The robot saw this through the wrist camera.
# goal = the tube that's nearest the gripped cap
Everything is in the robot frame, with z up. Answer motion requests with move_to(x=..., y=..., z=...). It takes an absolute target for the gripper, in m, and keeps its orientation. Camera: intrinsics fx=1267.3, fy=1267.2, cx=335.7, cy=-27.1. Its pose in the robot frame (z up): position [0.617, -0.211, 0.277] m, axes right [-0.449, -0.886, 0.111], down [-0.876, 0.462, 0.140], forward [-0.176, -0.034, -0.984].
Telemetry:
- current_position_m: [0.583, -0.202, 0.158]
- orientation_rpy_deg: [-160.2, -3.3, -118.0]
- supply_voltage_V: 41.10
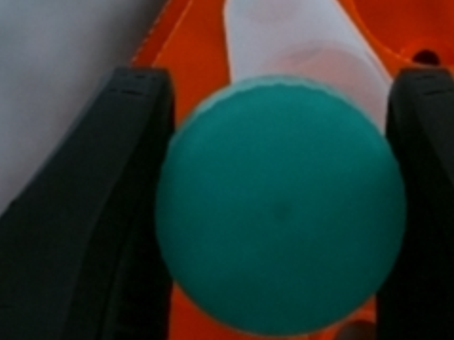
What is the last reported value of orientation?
[-160.2, -3.3, -118.0]

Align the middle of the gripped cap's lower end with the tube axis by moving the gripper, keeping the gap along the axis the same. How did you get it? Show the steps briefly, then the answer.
Now at [0.583, -0.202, 0.158]
Move by [0.000, -0.006, 0.000]
x: 0.583 + 0.000 = 0.583
y: -0.202 - 0.006 = -0.208
z: 0.158 + 0.000 = 0.158
=> move_to(x=0.583, y=-0.208, z=0.158)
